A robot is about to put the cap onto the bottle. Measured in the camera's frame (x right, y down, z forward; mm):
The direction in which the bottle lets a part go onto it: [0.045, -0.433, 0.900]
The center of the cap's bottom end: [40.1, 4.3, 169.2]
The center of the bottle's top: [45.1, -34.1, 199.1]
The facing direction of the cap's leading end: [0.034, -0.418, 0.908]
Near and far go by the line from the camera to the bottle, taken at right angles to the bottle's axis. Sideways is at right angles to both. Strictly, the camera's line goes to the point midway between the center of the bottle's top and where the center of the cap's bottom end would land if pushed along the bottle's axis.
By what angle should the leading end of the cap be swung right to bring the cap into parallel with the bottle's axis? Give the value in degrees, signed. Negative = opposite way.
1
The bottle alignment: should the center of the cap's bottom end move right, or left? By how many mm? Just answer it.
Right, 12.8 mm
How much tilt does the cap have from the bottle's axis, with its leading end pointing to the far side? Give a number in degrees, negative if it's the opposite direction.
1
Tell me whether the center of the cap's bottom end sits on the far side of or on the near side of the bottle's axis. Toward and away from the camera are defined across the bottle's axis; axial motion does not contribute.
Far side
